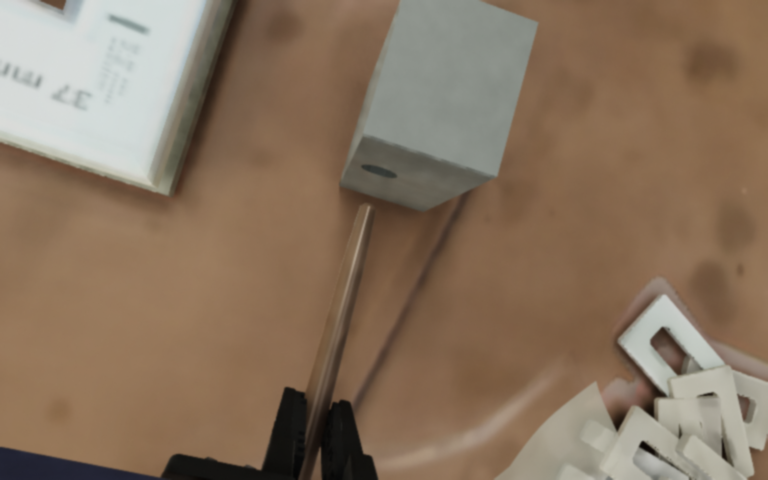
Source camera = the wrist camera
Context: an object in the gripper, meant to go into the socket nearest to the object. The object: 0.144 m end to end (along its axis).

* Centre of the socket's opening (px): (379, 171)
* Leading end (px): (369, 204)
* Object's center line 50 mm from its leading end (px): (329, 353)
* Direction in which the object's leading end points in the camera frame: [0.25, -0.96, 0.09]
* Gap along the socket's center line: 12.4 mm
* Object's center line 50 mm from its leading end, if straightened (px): (326, 352)
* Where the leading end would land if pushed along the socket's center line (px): (379, 168)

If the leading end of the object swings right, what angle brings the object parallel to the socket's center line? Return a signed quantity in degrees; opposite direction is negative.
1

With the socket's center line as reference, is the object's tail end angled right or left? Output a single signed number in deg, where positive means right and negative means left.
1

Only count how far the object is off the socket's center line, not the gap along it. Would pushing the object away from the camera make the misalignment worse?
No

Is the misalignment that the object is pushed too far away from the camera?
No
